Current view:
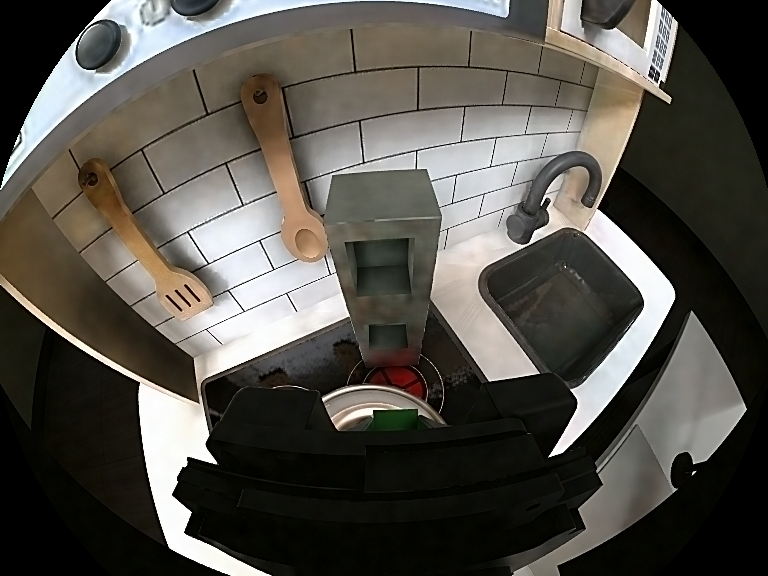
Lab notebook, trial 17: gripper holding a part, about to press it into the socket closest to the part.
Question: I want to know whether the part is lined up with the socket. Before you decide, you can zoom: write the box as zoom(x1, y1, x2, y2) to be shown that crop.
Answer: zoom(300, 300, 490, 490)
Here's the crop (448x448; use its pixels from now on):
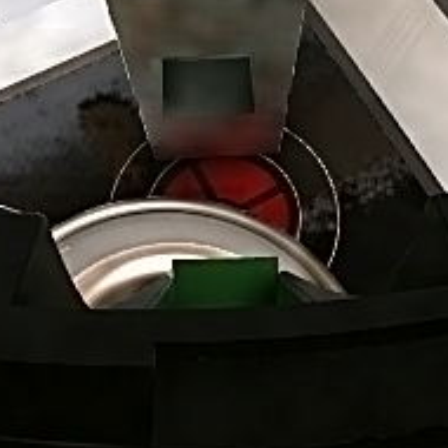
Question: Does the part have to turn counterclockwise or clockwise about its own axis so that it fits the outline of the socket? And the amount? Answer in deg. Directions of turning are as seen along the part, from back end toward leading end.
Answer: counterclockwise, 8 deg
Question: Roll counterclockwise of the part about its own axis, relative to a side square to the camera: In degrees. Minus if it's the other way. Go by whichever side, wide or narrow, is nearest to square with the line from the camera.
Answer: -7
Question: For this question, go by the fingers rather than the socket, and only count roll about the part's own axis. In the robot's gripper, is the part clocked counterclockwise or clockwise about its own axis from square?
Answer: clockwise
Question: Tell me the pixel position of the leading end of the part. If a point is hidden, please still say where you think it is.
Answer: (217, 269)
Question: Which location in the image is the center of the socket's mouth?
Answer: (206, 88)
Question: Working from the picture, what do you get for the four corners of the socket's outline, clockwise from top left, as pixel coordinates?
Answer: (148, 58), (258, 52), (254, 112), (163, 118)
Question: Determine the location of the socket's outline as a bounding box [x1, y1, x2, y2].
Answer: [148, 52, 258, 118]
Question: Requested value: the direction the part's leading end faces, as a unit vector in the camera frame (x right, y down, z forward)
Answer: [-0.03, -0.82, 0.57]
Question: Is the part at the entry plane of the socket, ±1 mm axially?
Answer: no
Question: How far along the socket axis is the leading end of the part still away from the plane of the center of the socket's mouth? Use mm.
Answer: 57.1 mm
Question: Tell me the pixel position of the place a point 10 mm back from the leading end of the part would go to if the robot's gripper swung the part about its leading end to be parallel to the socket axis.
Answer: (218, 303)
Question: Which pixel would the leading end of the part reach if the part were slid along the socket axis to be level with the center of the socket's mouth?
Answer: (207, 88)
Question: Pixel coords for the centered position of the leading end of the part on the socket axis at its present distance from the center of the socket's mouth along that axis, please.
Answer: (216, 269)
